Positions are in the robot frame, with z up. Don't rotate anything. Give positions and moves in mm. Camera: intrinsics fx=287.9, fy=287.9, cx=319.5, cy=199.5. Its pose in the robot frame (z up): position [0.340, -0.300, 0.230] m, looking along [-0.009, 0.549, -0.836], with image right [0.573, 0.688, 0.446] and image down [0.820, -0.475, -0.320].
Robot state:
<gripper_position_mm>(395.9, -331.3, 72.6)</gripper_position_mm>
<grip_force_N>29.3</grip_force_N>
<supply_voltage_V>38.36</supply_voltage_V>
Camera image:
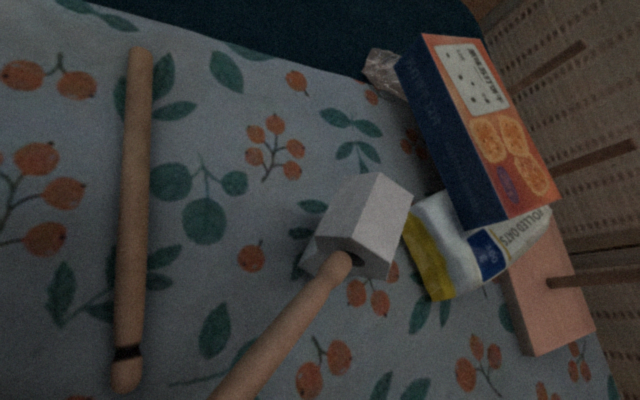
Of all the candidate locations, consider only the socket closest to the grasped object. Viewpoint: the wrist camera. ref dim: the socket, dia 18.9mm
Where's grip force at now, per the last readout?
29.3 N
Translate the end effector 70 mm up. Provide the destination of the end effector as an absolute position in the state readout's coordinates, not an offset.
(395.9, -331.3, 142.6)
